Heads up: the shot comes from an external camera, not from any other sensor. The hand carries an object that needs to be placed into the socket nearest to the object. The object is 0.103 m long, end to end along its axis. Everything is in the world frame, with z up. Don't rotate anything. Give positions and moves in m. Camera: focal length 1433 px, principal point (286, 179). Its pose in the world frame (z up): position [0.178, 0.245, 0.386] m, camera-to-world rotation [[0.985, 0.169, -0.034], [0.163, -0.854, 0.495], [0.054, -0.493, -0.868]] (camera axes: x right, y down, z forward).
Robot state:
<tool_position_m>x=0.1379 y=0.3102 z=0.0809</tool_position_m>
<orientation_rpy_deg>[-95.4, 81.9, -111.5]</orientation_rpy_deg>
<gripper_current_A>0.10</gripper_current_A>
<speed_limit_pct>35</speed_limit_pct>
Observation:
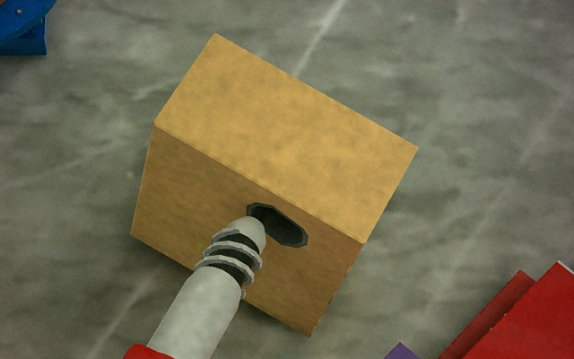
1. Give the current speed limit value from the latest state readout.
35%

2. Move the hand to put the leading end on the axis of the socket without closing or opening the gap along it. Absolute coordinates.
x=0.1425 y=0.3087 z=0.0781
